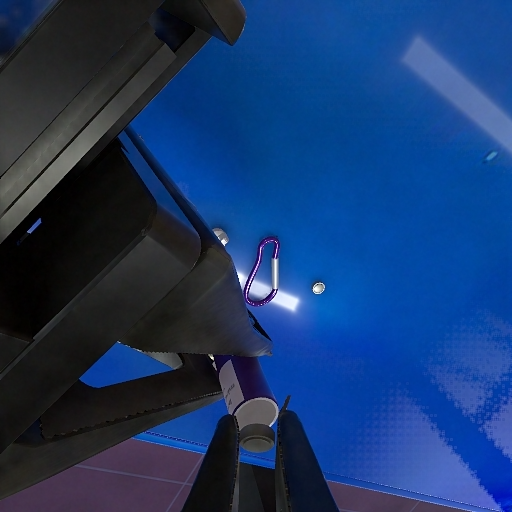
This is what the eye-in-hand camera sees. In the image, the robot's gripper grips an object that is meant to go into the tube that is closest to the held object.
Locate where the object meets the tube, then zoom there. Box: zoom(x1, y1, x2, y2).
zoom(210, 370, 310, 470)
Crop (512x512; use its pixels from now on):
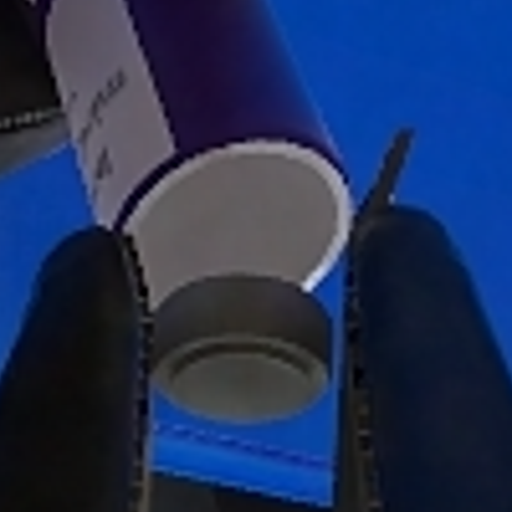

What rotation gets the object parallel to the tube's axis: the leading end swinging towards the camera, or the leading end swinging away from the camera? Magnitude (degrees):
Away, 10°

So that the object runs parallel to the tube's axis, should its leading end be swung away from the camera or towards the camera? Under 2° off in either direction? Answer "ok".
Away

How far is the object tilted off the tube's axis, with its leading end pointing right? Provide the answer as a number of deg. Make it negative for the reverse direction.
18

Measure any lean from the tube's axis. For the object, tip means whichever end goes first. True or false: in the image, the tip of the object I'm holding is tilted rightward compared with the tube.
True
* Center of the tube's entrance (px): x=235, y=236
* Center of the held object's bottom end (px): x=242, y=319
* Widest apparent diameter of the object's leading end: 181 px
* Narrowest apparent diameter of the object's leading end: 95 px
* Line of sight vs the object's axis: 61°
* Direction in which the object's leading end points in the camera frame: [0.02, -0.61, 0.79]
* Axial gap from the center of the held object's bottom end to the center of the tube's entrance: 5 mm
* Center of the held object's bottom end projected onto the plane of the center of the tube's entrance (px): x=217, y=243
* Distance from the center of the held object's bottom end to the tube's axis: 1 mm
